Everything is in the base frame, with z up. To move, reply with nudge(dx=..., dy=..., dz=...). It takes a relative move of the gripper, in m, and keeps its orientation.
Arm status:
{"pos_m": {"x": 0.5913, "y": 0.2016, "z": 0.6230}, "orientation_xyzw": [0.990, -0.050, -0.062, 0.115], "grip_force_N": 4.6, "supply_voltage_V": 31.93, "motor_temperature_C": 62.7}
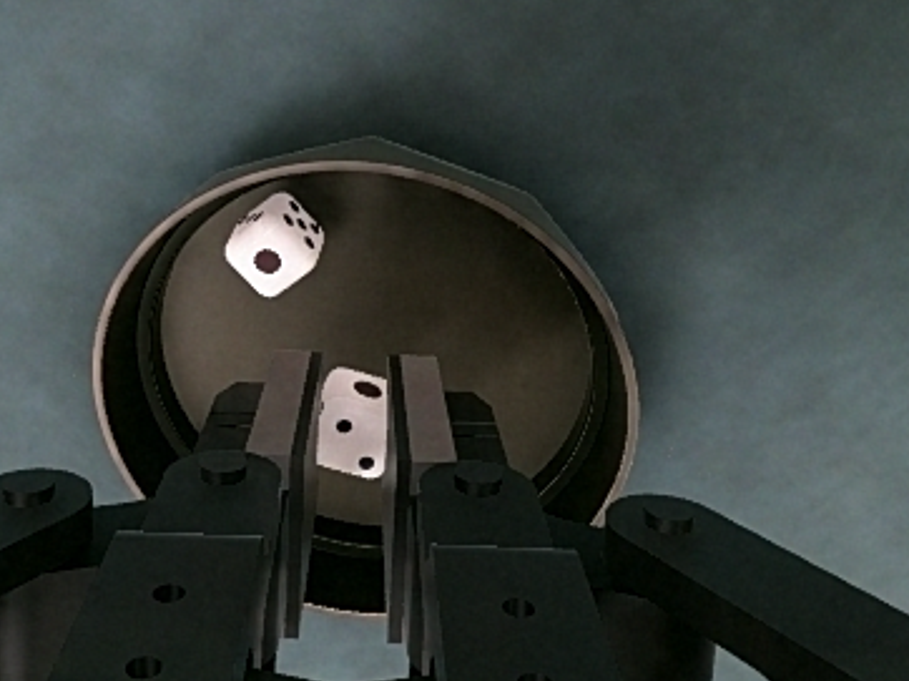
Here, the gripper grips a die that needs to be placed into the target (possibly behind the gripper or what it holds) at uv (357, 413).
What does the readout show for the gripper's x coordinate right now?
0.5913

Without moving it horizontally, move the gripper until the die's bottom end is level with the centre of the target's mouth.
nudge(dx=0.0000, dy=0.0000, dz=-0.0050)
